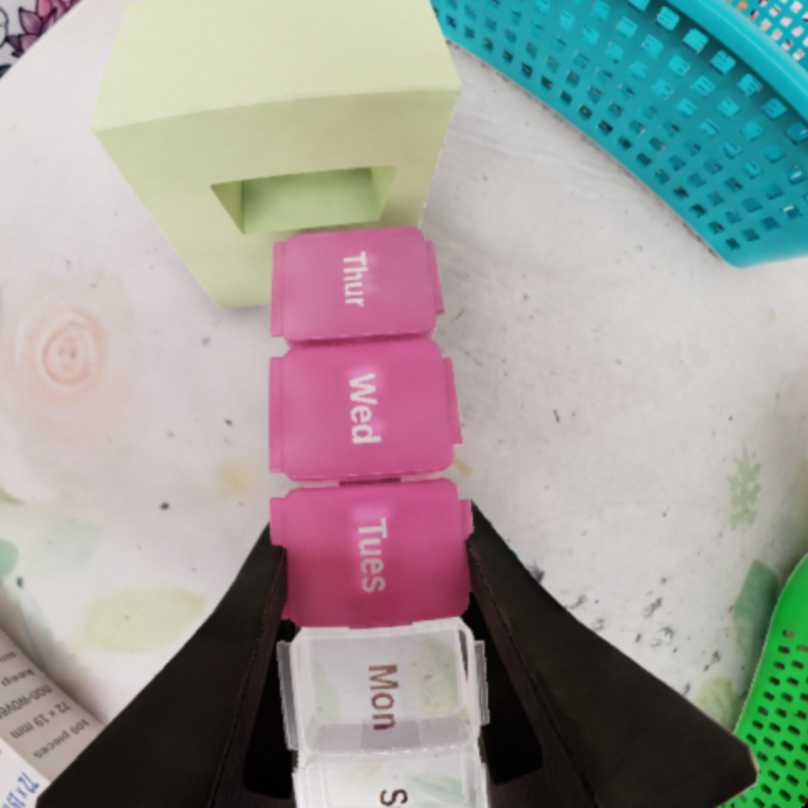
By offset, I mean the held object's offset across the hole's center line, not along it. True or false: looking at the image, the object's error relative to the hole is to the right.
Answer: True
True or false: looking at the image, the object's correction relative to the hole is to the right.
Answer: False
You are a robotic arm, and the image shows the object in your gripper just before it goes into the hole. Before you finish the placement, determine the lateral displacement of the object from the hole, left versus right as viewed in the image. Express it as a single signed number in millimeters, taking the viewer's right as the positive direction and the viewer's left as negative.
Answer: +10.1 mm
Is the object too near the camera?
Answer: No
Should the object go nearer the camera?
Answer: Yes
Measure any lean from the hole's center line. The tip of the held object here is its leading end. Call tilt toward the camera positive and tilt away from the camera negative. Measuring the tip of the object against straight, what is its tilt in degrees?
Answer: -9°
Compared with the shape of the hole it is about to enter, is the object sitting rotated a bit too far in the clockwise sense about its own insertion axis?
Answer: No
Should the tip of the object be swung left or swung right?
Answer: It should be swung left.
